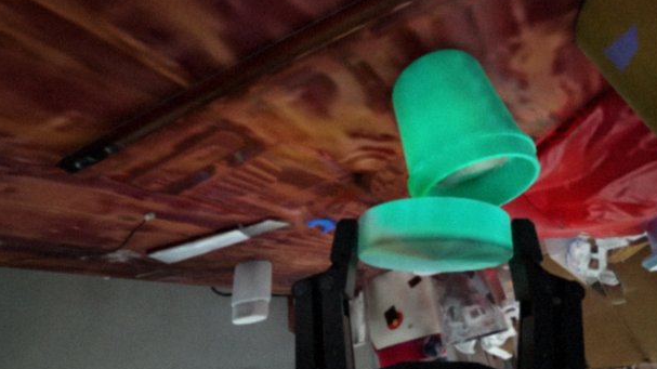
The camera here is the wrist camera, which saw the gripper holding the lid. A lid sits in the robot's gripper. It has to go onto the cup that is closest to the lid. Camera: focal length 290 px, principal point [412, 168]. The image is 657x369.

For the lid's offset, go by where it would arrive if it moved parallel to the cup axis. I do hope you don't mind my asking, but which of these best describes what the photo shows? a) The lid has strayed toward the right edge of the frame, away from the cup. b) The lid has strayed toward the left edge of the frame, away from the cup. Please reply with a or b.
b
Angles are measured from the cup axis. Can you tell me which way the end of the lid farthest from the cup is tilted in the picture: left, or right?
Left
